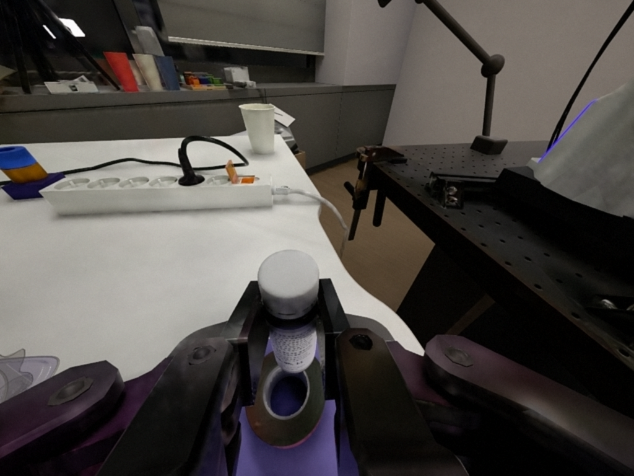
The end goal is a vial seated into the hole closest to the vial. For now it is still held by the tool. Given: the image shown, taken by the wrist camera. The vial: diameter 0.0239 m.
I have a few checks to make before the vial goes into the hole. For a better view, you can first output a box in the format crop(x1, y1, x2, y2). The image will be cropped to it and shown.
crop(170, 220, 410, 460)
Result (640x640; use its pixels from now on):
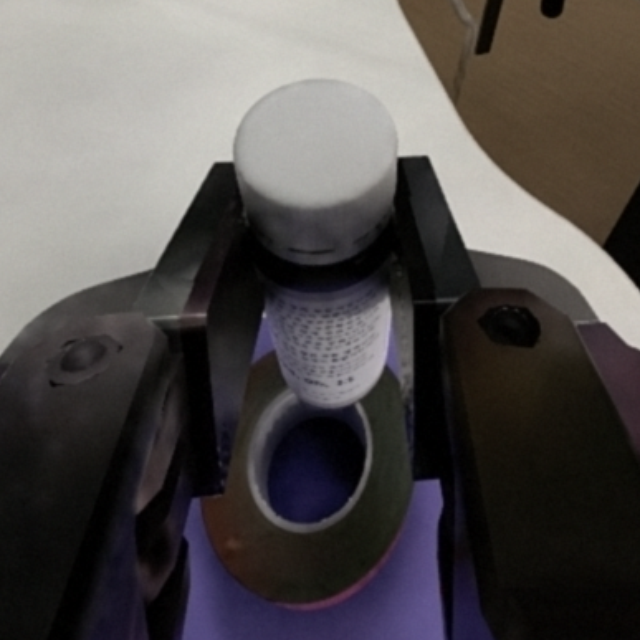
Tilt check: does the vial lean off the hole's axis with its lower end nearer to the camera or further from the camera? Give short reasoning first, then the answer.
If it were straight, the vial would be seen about 20° from end-on
It's seen about 18° from end-on
Its back end leans 20 - 18 = 2° nearer to the camera, so its lower end points further from the camera
Final answer: further
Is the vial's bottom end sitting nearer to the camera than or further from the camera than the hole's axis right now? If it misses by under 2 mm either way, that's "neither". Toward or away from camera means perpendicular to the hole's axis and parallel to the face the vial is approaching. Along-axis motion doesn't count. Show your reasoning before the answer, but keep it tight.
Lower end at (334, 350), hole at (310, 449)
Gap along the axis ≈ 26.4 mm
Pushed straight in, it lands at (337, 390)
Its miss has a component of 49.0 px further from the camera
Scale that way ≈ 4.62 px/mm
Offset = 49.0 / 4.62 = 10.6 mm
Final answer: further
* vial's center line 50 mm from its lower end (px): (325, 242)
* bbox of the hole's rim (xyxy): [254, 386, 365, 523]
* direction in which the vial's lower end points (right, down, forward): [-0.04, 0.74, 0.67]
